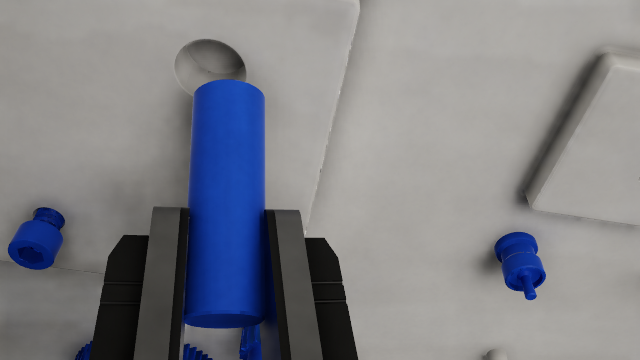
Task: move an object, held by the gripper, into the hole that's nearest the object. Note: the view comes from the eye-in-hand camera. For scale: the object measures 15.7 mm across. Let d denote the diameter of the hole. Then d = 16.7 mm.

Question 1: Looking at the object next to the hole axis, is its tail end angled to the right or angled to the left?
right

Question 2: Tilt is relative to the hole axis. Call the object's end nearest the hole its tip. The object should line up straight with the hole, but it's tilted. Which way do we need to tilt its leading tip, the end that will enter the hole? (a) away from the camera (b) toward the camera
a

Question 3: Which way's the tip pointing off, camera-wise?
Toward the camera.

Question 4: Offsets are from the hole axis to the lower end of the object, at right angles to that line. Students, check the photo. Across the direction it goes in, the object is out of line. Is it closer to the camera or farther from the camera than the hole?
Closer

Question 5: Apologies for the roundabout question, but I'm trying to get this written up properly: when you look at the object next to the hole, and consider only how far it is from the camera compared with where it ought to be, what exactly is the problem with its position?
It's too close to the camera
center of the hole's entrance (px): (210, 72)
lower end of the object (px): (229, 97)
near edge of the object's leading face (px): (238, 78)
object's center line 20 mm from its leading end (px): (227, 180)
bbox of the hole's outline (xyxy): [175, 40, 245, 102]
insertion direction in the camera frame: [0.02, -0.65, 0.76]
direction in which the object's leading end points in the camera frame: [-0.04, -0.91, 0.41]
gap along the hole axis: 11.9 mm
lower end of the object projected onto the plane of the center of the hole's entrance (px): (236, 70)
